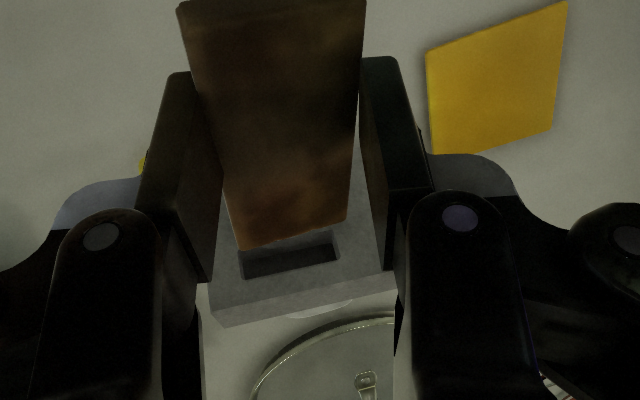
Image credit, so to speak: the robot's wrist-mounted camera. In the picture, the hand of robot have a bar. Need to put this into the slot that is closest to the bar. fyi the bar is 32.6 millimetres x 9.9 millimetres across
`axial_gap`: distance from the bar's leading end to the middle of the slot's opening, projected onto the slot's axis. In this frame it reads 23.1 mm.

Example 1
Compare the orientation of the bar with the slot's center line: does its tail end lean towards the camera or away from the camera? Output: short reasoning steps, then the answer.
If it were straight, the bar would be seen about 25° from end-on
It's seen about 35° from end-on
Its tail end leans 35 - 25 = 10° away from the camera, so its leading end points towards the camera
Answer: Away
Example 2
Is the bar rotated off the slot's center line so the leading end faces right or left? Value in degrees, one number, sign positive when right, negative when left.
-2
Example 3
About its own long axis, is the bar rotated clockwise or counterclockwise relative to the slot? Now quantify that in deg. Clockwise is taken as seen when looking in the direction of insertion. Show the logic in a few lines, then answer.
Across its leading end, its midline runs from (235, 240) to (341, 209)
Matched to the slot, that would run from (234, 234) to (343, 214)
So it's rolled about 7° counterclockwise
Answer: Counterclockwise, 7°
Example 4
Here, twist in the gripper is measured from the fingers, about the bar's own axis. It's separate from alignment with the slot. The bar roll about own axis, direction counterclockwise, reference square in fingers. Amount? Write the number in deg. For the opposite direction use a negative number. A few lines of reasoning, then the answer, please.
Across its leading end, its midline runs from (235, 240) to (341, 209)
Square in the fingers, that would run from (234, 226) to (345, 221)
So it's rolled about 17° counterclockwise
Answer: 17
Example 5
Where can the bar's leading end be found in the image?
(290, 224)
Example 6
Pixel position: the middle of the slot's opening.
(288, 254)
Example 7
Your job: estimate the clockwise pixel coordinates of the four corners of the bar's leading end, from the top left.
(231, 226), (335, 197), (347, 221), (239, 254)
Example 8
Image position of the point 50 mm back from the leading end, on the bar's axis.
(278, 83)
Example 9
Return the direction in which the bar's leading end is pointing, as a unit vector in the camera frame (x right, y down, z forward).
[-0.01, 0.62, 0.79]
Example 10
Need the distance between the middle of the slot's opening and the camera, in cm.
15.0 cm
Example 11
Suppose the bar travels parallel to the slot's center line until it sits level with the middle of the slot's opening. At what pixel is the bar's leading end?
(293, 252)
